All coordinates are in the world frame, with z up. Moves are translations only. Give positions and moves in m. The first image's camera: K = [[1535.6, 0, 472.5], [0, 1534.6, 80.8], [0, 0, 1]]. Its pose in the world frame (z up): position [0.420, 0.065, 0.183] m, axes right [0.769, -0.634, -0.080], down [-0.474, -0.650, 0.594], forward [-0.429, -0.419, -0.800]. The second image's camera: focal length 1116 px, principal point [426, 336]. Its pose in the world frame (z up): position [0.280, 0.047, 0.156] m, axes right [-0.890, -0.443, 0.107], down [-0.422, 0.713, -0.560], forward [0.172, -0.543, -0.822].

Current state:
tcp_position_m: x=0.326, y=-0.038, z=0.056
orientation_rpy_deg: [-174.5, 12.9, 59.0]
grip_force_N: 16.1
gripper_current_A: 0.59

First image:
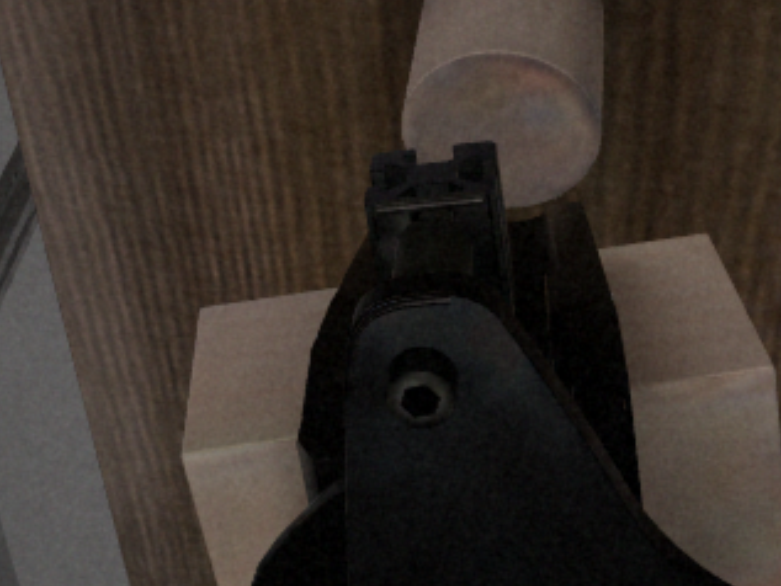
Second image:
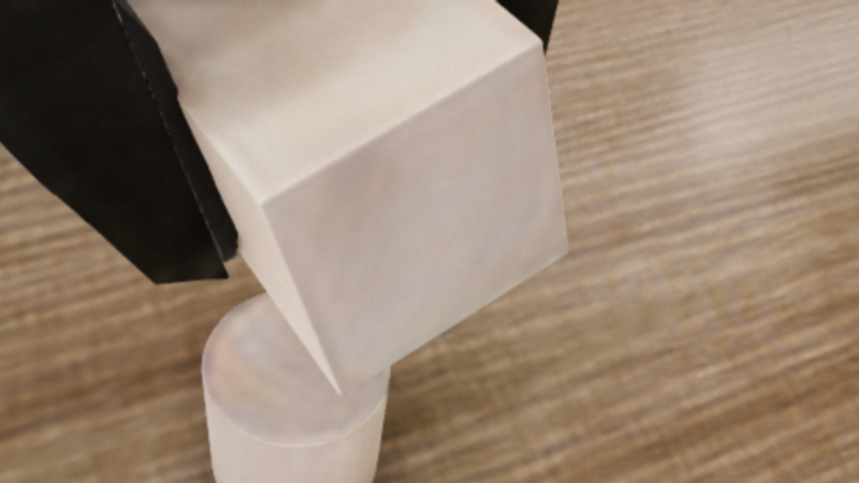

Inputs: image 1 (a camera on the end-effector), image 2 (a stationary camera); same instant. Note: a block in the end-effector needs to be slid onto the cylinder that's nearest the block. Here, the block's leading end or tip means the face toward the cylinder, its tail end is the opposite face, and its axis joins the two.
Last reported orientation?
[-174.5, 12.9, 59.0]
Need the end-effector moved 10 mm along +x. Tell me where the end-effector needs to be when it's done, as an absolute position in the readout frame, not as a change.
x=0.336, y=-0.038, z=0.056
